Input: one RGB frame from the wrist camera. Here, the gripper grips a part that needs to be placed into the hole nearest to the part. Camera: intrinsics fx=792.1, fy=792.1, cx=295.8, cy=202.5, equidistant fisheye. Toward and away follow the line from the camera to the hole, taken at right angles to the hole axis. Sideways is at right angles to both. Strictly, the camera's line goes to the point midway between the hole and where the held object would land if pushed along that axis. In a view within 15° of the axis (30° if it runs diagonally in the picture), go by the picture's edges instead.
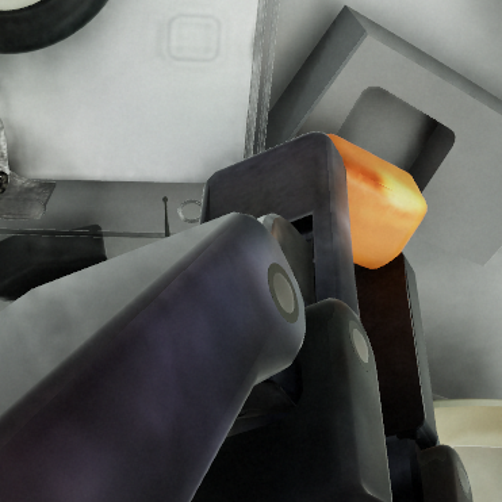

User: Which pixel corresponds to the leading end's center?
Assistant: (346, 183)
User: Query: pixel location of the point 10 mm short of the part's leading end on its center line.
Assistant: (364, 218)
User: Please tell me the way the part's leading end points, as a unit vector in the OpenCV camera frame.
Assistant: [-0.25, -0.59, 0.77]
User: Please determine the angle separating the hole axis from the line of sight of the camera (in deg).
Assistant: 40
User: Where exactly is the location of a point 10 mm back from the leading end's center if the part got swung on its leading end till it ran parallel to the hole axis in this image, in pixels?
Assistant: (364, 218)
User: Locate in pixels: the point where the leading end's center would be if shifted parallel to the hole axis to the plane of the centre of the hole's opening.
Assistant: (338, 168)
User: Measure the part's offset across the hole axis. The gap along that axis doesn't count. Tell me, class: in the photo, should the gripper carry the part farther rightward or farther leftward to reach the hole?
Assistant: It should carry it farther rightward.
